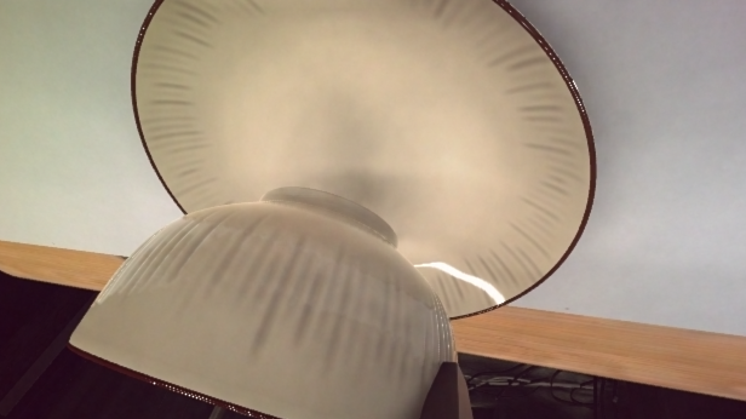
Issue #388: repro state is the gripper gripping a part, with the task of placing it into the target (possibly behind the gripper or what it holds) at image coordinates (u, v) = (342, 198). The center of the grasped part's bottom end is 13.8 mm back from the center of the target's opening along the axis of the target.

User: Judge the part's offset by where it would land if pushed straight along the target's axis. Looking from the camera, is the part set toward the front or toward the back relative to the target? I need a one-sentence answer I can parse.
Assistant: It is set toward the back.
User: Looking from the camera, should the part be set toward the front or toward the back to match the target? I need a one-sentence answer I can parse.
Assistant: It should be set toward the front.
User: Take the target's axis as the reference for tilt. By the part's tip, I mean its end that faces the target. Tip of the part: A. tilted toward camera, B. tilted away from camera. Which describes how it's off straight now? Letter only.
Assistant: A
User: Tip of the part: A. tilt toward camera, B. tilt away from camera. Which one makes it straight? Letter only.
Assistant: B
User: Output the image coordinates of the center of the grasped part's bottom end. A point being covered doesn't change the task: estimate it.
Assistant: [330, 223]
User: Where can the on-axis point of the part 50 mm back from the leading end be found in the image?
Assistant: [284, 355]
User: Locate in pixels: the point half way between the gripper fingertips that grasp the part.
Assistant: [440, 368]
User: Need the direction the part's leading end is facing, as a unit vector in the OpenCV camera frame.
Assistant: [0.27, -0.87, 0.40]
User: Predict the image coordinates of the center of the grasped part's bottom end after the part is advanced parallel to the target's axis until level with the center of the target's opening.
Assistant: [341, 200]
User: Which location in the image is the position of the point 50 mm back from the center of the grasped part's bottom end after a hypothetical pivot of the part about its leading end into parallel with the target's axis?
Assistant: [276, 340]
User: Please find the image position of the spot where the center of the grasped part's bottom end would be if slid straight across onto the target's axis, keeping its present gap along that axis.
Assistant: [331, 222]
